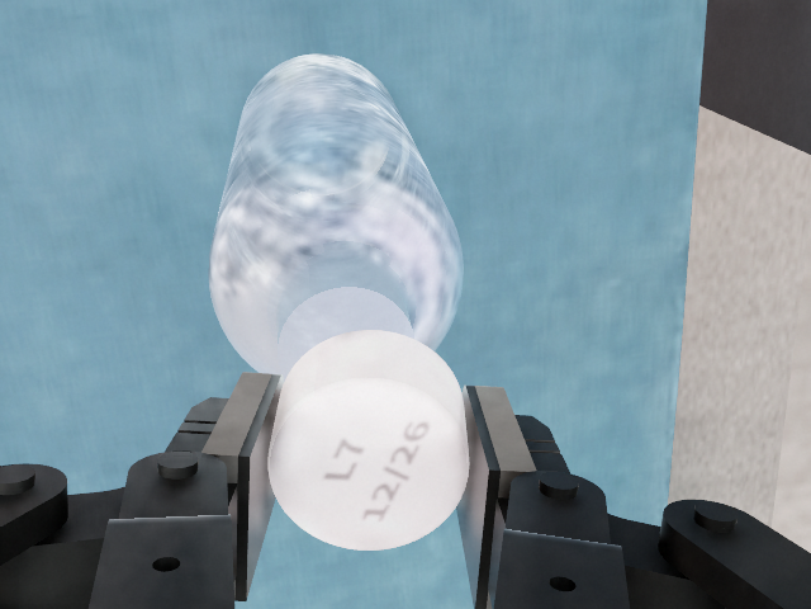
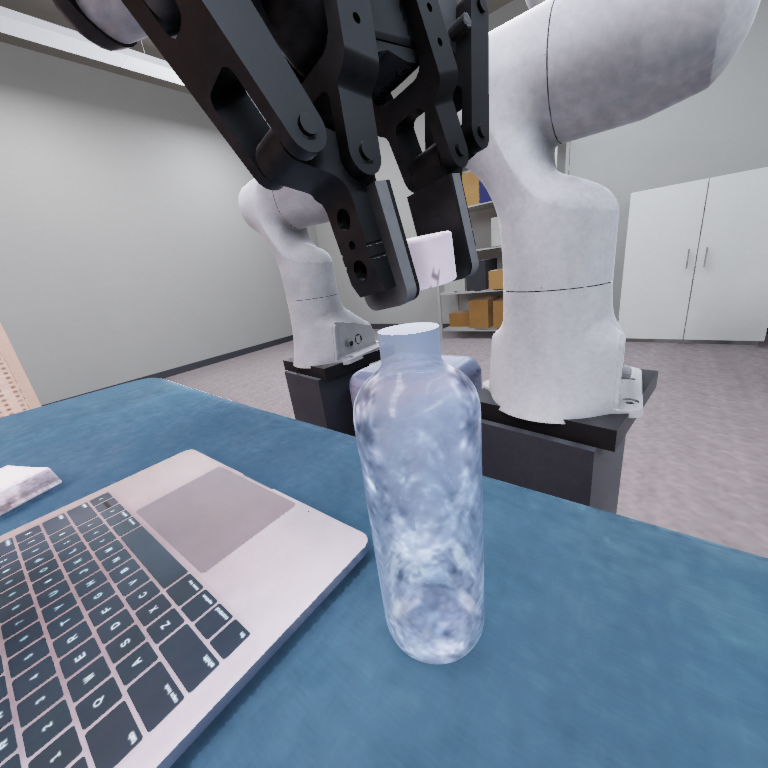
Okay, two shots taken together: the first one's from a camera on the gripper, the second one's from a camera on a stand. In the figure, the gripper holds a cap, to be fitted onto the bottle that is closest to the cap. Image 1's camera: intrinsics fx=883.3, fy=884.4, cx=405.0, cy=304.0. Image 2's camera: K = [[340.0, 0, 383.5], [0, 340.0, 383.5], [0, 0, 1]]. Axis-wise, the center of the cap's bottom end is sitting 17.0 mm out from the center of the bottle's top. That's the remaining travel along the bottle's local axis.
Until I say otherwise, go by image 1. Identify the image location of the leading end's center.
x=371, y=413
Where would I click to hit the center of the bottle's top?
x=347, y=351
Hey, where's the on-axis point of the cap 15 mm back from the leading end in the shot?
x=369, y=461
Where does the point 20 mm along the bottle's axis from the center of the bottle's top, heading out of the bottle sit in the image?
x=355, y=403
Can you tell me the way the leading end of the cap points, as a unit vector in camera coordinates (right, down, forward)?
[-0.02, -0.39, 0.92]
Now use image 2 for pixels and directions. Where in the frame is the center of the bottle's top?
x=408, y=328
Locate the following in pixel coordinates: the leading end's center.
x=416, y=285
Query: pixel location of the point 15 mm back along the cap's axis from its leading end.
x=409, y=245
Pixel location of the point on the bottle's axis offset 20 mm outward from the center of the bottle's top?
x=403, y=278
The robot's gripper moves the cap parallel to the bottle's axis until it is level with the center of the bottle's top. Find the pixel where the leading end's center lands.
x=419, y=327
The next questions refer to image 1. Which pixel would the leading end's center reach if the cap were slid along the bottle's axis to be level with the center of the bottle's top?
x=363, y=368
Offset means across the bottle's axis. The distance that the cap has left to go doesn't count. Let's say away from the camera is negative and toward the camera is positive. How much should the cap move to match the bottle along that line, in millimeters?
+4.1 mm
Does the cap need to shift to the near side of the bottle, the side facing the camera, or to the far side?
near
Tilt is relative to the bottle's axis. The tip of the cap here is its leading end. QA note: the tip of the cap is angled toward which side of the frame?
Right
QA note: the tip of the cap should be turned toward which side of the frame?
Left
